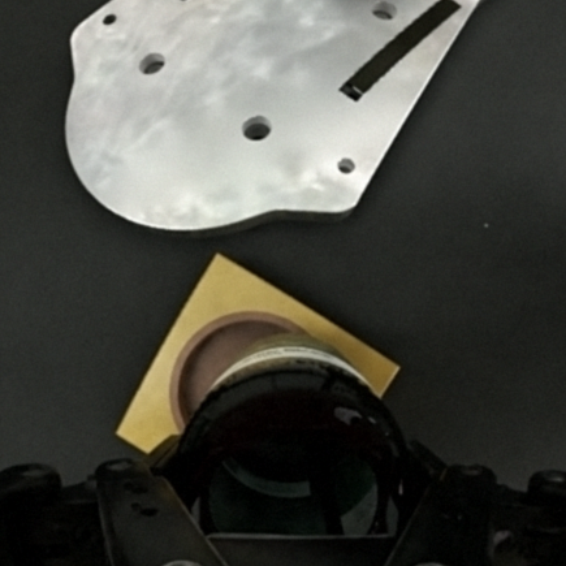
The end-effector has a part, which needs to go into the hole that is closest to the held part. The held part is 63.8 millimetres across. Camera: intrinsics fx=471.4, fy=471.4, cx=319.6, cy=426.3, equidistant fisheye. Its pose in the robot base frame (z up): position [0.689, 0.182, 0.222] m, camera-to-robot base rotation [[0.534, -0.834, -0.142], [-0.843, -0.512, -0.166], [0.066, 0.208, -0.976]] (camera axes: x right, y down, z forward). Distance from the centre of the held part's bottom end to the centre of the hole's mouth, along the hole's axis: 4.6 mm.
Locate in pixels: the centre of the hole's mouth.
x=251, y=395
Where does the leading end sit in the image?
x=289, y=405
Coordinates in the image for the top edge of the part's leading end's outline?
x=289, y=335
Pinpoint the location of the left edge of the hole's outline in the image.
x=177, y=397
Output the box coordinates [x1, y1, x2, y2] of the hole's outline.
[177, 320, 326, 468]
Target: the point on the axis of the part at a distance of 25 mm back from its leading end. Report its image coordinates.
x=290, y=420
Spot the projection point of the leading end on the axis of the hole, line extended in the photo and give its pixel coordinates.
x=250, y=397
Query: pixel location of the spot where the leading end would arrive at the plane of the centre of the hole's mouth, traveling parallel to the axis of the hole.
x=289, y=403
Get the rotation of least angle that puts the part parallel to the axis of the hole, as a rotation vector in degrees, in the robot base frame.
[-3, 4, 0]
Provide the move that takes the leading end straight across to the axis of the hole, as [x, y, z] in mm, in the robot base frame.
[-6.0, 16.5, 0.0]
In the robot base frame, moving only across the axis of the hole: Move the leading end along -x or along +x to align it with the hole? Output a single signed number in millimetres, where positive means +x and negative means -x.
-6.0
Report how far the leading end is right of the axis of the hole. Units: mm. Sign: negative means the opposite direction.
17.1
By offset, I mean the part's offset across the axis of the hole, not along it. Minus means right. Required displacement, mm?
17.1 mm
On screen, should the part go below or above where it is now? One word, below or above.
above
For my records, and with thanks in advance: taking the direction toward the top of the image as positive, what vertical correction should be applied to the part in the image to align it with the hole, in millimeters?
+3.8 mm
